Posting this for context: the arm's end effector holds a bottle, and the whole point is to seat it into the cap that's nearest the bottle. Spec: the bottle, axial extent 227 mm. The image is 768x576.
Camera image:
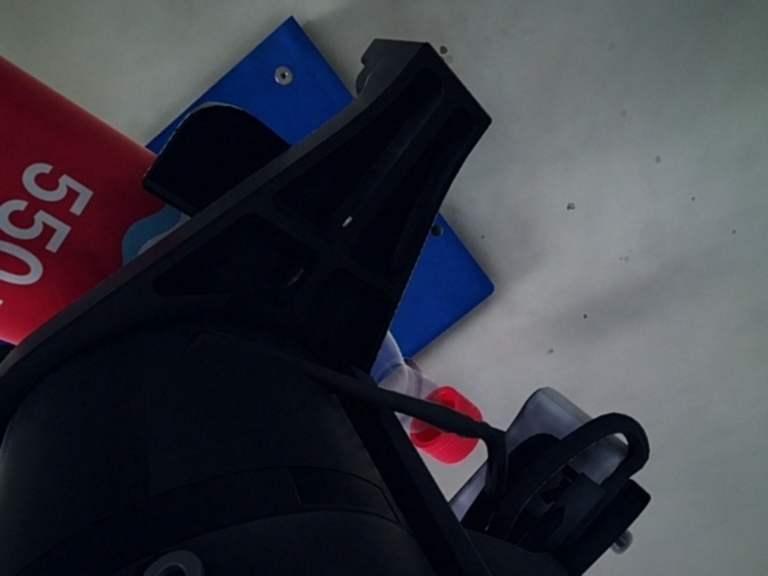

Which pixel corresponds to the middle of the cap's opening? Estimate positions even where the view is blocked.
x=433, y=416

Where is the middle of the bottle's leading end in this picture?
x=419, y=404

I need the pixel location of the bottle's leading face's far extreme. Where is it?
x=403, y=394

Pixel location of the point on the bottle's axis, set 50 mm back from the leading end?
x=336, y=364

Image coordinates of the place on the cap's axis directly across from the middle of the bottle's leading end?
x=417, y=404

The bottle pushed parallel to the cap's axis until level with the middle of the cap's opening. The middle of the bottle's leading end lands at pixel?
x=435, y=416

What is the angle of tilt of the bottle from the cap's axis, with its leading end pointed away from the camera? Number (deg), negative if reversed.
14

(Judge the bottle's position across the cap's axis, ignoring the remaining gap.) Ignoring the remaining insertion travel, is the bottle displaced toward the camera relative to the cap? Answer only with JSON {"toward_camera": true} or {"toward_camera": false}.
{"toward_camera": true}

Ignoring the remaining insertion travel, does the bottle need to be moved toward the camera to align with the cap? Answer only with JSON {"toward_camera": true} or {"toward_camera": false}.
{"toward_camera": false}

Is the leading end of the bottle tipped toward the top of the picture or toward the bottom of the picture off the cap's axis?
up

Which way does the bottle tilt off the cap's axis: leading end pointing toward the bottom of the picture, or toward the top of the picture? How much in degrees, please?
up, 7°
